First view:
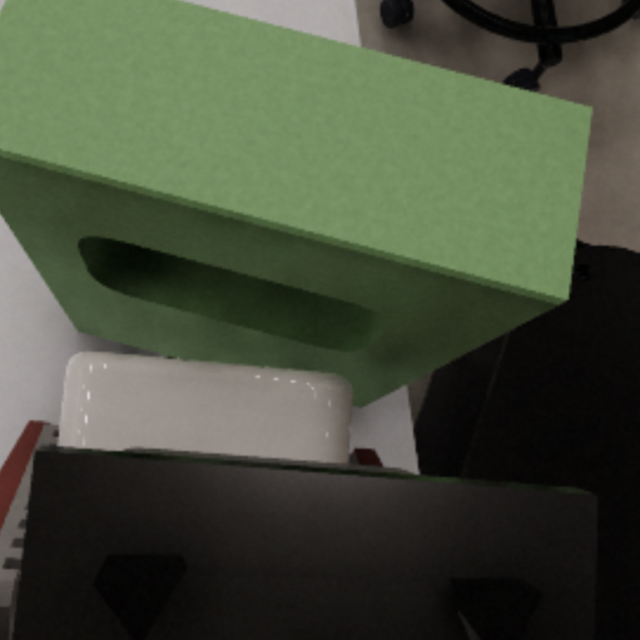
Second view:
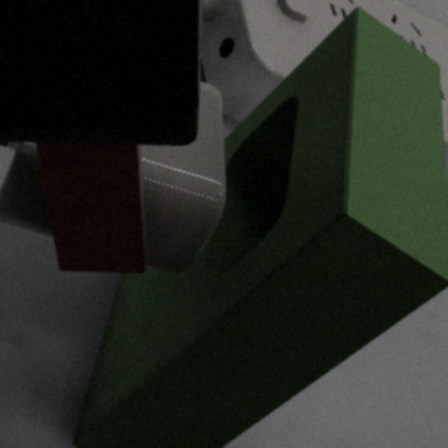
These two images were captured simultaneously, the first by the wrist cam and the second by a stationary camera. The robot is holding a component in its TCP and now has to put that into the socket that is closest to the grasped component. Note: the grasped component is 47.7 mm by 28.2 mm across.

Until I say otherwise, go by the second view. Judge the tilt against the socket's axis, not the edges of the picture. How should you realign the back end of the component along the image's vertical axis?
Tilt it up

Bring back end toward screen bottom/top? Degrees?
Toward screen top, 15°

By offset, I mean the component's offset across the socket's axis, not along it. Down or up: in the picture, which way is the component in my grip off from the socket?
down

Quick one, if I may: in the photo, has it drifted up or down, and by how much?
Down, 4.9 mm

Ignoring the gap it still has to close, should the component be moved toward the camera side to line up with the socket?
Yes
